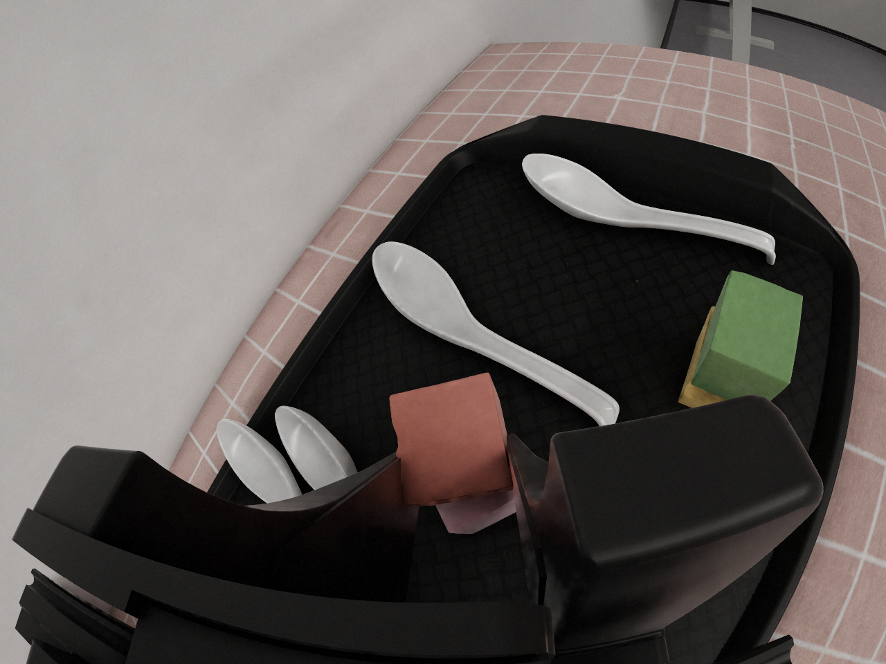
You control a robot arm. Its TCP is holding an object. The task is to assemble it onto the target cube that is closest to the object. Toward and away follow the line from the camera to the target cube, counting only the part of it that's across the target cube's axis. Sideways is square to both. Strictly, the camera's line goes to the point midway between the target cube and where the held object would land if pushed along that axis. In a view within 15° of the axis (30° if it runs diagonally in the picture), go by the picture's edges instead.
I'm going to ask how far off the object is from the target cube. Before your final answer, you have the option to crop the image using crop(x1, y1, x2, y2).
crop(340, 340, 570, 570)
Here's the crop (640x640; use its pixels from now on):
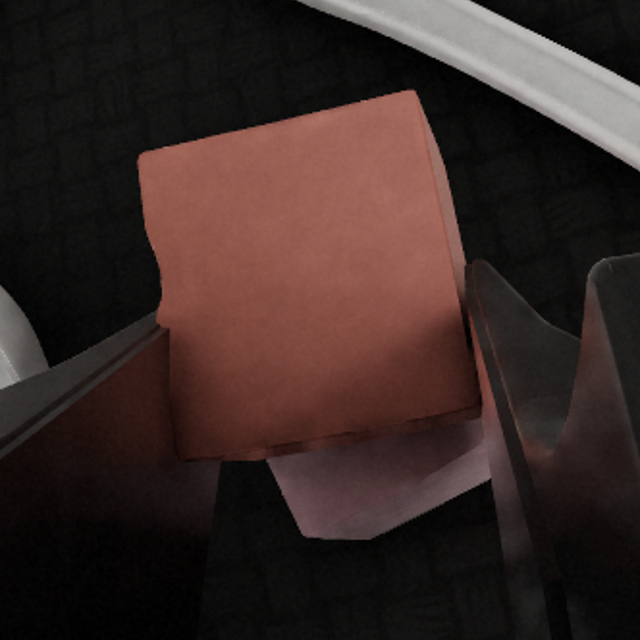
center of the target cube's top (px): (355, 381)
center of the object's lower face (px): (349, 309)
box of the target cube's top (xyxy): [206, 221, 521, 542]
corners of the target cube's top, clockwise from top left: (206, 335), (408, 221), (521, 426), (298, 542)
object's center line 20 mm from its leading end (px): (317, 289)
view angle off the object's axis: 13 degrees
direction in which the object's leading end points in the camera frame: [0.24, 0.41, 0.88]
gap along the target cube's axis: 0.67 cm
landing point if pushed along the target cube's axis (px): (363, 319)

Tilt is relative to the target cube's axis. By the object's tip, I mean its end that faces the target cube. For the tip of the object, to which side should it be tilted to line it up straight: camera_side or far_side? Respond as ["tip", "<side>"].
["tip", "camera_side"]

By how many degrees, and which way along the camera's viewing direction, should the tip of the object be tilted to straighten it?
8° toward the camera

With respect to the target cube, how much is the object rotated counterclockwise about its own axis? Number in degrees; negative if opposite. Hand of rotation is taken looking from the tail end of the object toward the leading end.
-17

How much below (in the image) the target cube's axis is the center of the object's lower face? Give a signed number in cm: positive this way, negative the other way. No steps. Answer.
-0.83

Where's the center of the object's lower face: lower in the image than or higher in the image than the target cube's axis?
higher

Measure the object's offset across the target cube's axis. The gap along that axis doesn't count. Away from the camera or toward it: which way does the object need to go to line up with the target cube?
toward

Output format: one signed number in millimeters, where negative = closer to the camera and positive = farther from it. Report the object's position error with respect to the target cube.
3.5

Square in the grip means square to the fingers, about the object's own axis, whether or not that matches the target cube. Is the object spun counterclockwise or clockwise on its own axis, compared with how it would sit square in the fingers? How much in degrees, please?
6 degrees counterclockwise
